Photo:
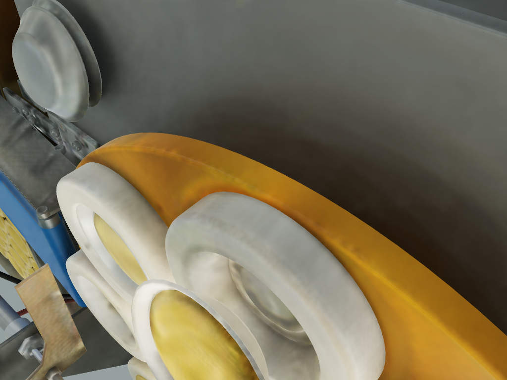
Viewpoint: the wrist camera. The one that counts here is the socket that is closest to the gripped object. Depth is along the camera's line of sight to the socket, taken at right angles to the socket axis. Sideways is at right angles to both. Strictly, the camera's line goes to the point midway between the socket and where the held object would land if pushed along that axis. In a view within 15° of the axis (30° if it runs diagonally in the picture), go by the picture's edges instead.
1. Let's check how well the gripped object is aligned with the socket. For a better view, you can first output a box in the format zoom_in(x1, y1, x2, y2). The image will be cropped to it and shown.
zoom_in(140, 130, 390, 380)
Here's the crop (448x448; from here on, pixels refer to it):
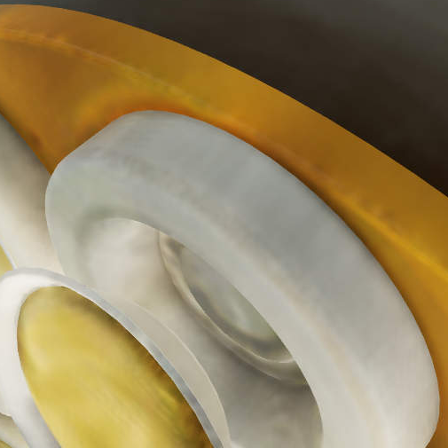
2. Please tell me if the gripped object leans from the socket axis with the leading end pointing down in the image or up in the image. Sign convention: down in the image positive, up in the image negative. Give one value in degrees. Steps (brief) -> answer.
Leading end at (146, 386)
10 mm back along its center line: (114, 414)
If it were straight, that would be at (113, 418)
The difference has a component of 2.3 px up in the image
At about 4.78 px/mm, that's 2.3 / 4.78 = 0.5 mm
Its rear end leans asin(0.5 / 10) = 3° that way, so its leading end points down in the image
So: 3
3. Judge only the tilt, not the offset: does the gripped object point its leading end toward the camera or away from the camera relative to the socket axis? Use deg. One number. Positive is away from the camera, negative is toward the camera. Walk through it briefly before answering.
Leading end at (146, 386)
10 mm back along its center line: (114, 414)
If it were straight, that would be at (113, 418)
The difference has a component of 2.4 px toward the camera
At about 1.32 px/mm, that's 2.4 / 1.32 = 1.8 mm
Its rear end leans asin(1.8 / 10) = 10° that way, so its leading end points away from the camera
So: 10
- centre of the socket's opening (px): (196, 345)
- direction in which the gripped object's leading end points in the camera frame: [0.64, -0.38, 0.67]
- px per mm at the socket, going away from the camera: 1.7
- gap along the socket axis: 15.3 mm
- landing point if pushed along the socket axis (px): (193, 340)
